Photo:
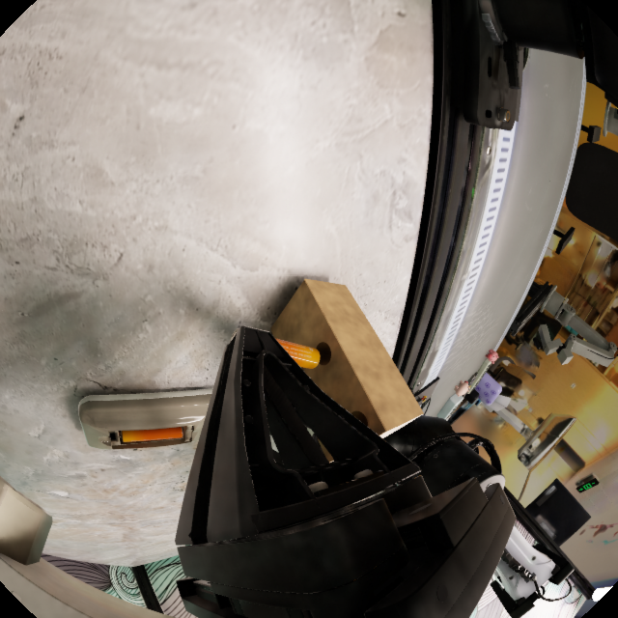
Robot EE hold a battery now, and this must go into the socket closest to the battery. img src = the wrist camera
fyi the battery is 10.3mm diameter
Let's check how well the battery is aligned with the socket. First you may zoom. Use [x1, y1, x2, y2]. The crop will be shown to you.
[270, 310, 370, 410]
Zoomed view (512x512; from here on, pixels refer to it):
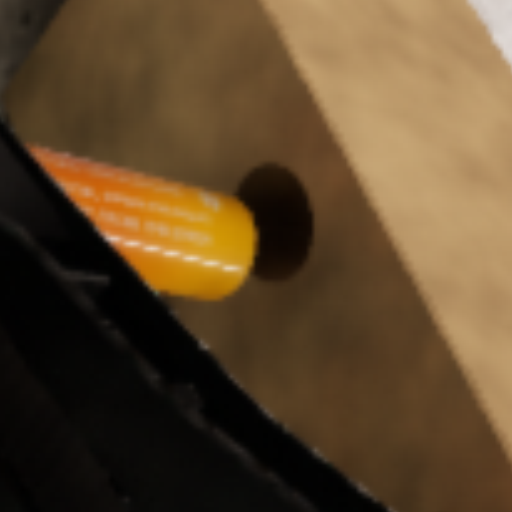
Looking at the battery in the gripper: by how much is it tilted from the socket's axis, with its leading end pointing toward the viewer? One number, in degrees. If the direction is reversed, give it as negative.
-2
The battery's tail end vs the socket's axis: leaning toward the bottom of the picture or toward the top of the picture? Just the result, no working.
up
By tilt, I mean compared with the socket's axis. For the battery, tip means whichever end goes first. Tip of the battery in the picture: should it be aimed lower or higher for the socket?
higher
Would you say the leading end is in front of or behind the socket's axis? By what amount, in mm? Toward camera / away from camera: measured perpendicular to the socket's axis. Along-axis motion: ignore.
0 mm
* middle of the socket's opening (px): (271, 223)
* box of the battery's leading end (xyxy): [187, 196, 260, 301]
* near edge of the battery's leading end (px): (260, 246)
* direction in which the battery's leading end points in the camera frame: [0.74, 0.27, 0.61]
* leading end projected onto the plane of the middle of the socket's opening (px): (269, 245)
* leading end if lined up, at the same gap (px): (224, 226)
